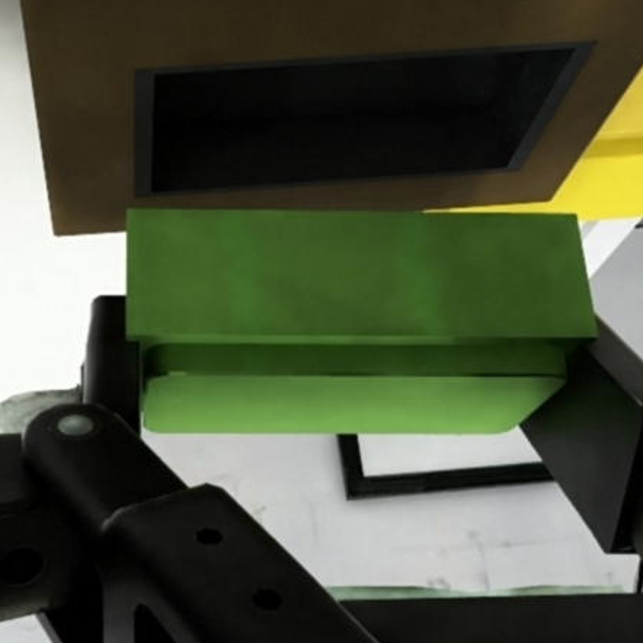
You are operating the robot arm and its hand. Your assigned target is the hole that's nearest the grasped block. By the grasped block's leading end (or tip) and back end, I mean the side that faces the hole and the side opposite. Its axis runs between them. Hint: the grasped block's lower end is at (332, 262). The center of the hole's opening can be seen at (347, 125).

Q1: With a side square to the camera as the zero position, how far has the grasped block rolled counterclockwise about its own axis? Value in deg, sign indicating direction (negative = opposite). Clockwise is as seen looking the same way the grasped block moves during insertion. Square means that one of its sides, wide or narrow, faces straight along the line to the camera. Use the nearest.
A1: -13
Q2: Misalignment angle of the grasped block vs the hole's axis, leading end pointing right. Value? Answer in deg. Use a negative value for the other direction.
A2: 5
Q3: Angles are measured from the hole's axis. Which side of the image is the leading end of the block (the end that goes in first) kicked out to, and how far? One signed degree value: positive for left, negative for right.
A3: -5°
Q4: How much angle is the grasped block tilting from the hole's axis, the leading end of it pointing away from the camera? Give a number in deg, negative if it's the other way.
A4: 0
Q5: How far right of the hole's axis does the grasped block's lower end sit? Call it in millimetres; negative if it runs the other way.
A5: -6.3
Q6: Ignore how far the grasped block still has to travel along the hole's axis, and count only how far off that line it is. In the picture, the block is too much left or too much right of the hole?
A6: Too much left
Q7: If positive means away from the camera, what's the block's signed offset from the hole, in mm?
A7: -2.1 mm
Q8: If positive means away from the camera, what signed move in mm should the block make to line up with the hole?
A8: +2.1 mm
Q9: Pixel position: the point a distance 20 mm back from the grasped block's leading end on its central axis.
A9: (341, 382)
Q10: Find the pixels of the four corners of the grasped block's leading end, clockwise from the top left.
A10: (126, 208), (577, 212), (500, 306), (125, 303)
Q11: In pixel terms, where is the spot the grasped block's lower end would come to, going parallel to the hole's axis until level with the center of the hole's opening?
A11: (307, 127)
